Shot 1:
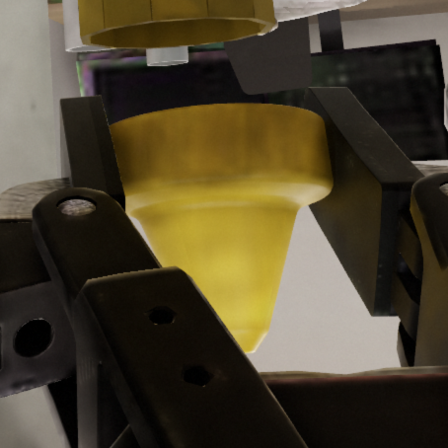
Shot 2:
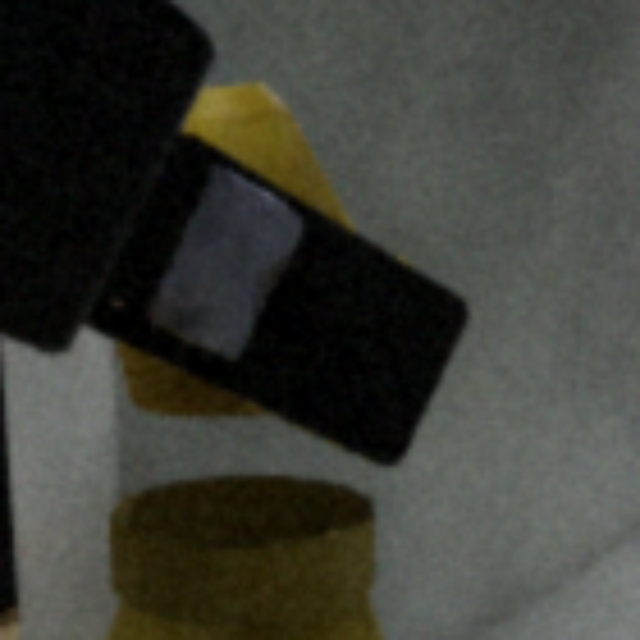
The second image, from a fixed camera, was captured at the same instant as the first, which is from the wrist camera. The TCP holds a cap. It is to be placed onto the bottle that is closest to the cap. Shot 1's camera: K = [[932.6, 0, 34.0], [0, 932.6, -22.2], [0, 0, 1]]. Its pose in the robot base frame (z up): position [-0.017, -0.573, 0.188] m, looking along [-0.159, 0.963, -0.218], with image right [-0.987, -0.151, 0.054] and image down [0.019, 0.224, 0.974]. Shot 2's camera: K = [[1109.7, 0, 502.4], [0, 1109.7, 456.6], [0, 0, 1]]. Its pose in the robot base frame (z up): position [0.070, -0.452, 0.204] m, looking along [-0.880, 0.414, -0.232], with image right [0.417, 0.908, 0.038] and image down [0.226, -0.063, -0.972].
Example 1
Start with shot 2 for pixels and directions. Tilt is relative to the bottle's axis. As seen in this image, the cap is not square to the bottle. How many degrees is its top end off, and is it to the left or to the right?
9 degrees, to the left

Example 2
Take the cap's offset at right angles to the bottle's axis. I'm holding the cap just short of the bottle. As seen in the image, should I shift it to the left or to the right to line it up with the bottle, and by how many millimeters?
To the left, 5 mm

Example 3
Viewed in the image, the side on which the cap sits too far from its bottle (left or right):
Right

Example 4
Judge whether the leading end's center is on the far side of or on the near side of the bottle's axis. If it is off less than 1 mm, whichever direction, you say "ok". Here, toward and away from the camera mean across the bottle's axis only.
Far side

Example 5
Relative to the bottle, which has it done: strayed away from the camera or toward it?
away

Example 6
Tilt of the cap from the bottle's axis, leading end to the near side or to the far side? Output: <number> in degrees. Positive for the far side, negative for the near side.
5
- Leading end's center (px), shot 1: (208, 132)
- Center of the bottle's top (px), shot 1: (175, 34)
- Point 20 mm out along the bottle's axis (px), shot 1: (186, 156)
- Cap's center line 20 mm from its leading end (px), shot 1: (221, 253)
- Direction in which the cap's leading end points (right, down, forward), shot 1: [-0.03, -0.92, 0.39]
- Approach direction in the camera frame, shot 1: [-0.05, -0.97, 0.22]
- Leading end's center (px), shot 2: (282, 371)
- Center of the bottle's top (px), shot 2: (246, 506)
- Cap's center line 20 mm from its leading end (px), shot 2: (255, 215)
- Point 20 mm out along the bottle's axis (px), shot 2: (244, 348)
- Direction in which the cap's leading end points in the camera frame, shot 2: [0.10, 0.94, 0.34]
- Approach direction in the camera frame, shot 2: [-0.04, 0.97, 0.23]
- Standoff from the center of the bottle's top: 16 mm
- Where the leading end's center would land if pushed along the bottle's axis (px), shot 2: (283, 490)
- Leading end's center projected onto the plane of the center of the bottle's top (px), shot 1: (199, 39)

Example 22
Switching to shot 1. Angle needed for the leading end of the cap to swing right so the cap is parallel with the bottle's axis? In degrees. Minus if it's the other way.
1
